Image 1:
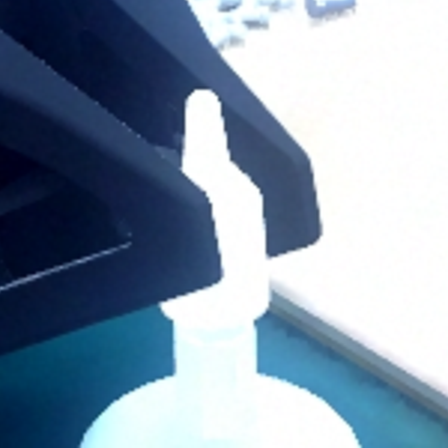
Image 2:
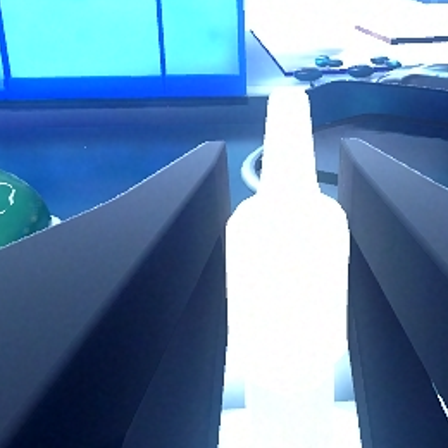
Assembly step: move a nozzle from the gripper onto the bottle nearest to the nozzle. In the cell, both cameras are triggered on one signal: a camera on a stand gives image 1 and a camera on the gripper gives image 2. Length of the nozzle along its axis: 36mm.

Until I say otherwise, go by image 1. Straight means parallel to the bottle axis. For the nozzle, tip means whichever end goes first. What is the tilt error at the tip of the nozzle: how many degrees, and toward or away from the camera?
2° toward the camera
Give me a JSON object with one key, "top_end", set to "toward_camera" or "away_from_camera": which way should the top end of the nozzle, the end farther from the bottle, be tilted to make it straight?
{"top_end": "toward_camera"}
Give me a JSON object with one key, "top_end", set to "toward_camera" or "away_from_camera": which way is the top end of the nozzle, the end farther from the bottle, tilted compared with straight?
{"top_end": "away_from_camera"}
